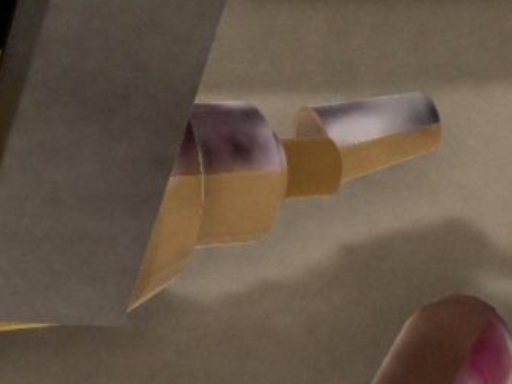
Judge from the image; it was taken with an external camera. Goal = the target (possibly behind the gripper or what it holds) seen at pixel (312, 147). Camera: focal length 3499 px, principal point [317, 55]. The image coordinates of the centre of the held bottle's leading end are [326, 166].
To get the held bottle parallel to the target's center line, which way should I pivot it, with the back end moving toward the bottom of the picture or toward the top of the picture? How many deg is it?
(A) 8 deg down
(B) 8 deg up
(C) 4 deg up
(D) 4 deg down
A
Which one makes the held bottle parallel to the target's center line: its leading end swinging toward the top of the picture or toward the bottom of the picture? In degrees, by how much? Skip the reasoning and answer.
Up, 8 deg
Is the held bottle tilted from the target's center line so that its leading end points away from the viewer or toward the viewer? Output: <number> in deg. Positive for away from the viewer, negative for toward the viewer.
+6
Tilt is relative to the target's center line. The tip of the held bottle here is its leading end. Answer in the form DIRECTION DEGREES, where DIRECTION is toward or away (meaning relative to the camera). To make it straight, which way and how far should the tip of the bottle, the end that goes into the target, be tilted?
toward 6
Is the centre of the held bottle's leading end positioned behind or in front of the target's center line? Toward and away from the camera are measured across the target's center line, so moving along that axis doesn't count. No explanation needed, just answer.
In front
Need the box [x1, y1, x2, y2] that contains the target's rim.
[296, 114, 329, 181]
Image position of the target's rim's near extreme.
[327, 144]
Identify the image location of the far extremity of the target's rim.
[298, 151]
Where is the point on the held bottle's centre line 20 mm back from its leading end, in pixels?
[185, 176]
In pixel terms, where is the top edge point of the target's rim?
[304, 113]
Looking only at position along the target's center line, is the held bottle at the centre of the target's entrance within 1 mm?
Yes
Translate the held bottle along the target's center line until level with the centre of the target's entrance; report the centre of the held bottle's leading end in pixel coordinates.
[332, 164]
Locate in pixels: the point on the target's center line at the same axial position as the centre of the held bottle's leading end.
[307, 149]
